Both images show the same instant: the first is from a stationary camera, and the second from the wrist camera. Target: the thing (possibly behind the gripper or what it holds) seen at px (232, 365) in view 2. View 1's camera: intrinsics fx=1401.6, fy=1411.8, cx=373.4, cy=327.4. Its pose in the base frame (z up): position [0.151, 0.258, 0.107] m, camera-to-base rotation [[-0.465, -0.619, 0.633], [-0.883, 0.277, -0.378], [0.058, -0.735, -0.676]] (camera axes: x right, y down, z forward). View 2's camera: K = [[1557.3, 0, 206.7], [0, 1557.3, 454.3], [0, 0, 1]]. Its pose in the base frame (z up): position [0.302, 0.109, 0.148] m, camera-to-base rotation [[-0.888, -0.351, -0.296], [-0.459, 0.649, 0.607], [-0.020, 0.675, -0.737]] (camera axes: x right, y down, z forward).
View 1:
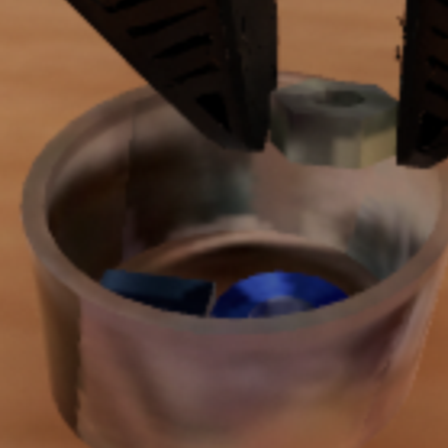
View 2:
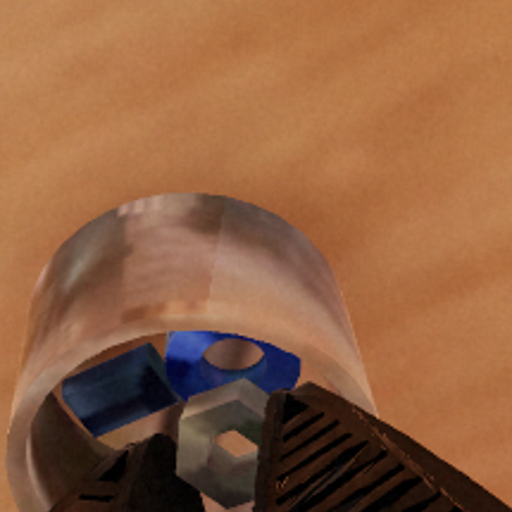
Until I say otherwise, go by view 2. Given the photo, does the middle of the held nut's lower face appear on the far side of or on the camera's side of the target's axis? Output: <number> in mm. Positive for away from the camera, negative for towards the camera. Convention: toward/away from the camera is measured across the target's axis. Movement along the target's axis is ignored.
-6.4
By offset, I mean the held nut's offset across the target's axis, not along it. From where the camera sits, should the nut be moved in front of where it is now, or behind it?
behind
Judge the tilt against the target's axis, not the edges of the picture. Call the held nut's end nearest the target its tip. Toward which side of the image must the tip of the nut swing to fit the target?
Left
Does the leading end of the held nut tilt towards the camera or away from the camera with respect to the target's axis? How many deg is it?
Away, 13.5 deg
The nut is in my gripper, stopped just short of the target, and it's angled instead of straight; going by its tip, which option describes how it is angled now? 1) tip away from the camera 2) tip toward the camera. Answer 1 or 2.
1
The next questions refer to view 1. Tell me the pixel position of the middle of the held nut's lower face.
(333, 147)
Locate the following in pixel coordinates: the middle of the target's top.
(285, 321)
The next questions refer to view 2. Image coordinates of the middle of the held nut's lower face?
(239, 432)
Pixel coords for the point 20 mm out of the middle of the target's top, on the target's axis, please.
(231, 484)
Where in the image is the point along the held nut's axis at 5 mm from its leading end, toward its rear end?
(231, 455)
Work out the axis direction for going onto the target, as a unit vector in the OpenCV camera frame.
[0.02, -0.68, 0.74]
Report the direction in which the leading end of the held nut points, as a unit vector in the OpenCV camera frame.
[0.17, -0.48, 0.86]
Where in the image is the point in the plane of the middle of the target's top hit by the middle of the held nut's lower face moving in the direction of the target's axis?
(240, 322)
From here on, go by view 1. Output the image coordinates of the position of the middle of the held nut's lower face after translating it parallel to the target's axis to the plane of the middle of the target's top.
(327, 292)
